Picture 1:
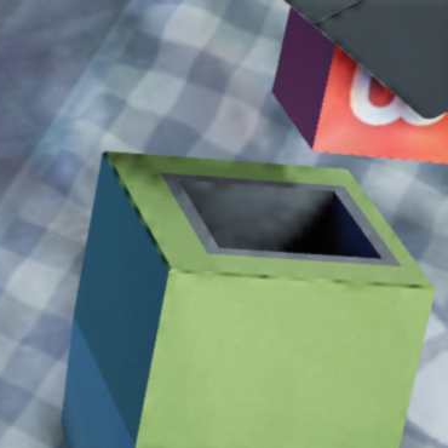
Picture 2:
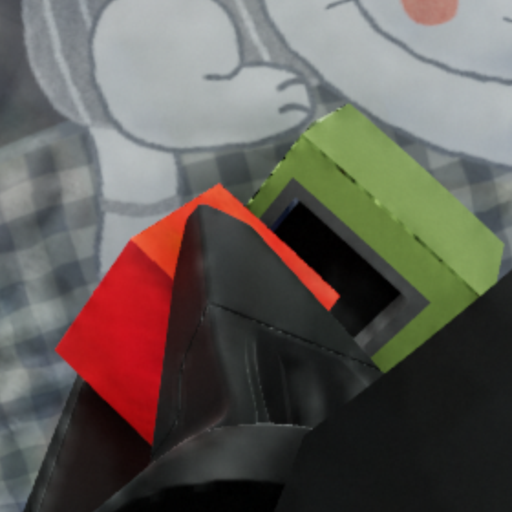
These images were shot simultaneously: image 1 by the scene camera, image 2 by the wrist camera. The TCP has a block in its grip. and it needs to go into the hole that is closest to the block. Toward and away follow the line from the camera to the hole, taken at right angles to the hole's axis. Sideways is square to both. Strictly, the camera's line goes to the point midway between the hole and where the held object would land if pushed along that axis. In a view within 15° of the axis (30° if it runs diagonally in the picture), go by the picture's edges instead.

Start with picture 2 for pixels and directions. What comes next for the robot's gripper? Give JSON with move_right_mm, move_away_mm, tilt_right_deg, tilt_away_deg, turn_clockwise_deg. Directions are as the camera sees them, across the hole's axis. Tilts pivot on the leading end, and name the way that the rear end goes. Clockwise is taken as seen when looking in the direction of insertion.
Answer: {"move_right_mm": 12.2, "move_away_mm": 3.8, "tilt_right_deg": 1, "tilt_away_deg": 0, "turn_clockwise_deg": -1}
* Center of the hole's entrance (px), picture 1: (278, 218)
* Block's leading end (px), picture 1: (365, 128)
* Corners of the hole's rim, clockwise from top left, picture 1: (178, 179), (333, 191), (382, 258), (219, 247)
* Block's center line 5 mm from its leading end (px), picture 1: (371, 104)
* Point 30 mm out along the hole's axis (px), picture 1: (307, 74)
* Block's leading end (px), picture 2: (235, 289)
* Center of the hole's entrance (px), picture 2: (307, 298)
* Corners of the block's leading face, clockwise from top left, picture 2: (219, 182), (340, 295), (248, 384), (143, 284)
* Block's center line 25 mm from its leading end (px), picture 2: (170, 349)
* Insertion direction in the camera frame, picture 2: [0.46, -0.37, 0.80]
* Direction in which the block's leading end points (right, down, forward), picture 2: [0.47, -0.37, 0.80]
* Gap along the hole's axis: 21.4 mm
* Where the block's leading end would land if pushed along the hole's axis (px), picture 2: (275, 249)
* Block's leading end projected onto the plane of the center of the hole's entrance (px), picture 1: (343, 230)
